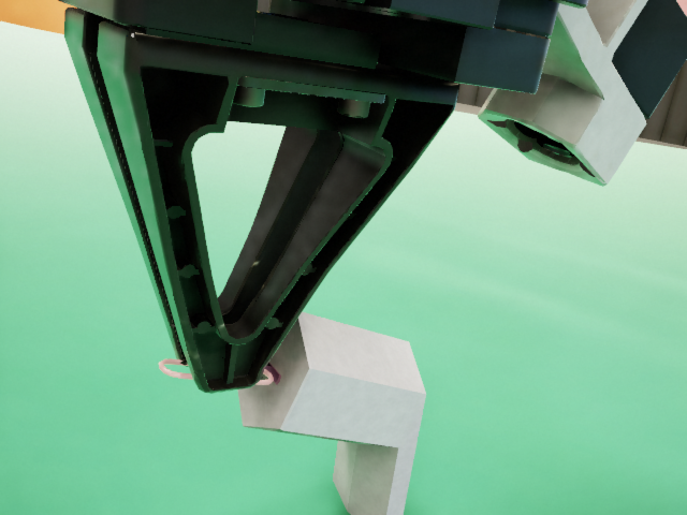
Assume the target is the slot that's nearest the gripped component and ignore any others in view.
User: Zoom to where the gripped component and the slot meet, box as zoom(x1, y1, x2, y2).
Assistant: zoom(100, 270, 290, 460)
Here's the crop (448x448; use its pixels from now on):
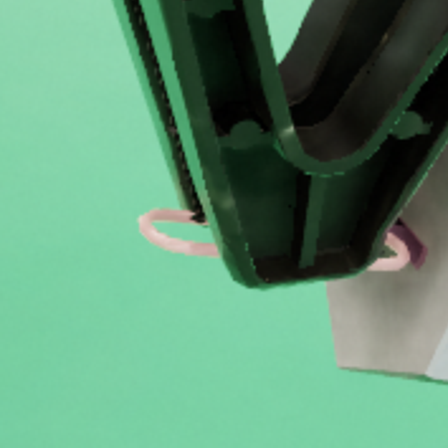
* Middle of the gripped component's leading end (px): (406, 248)
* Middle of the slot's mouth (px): (400, 233)
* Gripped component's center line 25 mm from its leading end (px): (172, 227)
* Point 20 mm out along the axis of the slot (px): (226, 196)
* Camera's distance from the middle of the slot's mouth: 16.9 cm
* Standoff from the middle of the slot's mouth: 0.4 mm
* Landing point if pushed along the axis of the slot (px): (409, 249)

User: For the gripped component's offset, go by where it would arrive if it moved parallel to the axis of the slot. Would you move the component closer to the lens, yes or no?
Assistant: No

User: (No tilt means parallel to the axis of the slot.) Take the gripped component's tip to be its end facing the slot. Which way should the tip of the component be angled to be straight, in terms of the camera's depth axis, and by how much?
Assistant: Away from the camera, 2°

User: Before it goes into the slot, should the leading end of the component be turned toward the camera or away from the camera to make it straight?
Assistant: away

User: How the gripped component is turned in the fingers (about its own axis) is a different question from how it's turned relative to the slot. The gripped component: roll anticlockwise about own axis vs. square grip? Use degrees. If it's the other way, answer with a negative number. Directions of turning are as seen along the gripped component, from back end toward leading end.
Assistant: 0

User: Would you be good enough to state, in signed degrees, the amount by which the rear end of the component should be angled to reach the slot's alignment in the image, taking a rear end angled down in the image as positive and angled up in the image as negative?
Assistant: -5°

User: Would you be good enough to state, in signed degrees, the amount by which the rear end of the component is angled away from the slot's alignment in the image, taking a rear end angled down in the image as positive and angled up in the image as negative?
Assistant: +5°

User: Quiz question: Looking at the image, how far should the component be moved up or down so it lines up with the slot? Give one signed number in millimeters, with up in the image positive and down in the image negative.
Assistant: +1.4 mm
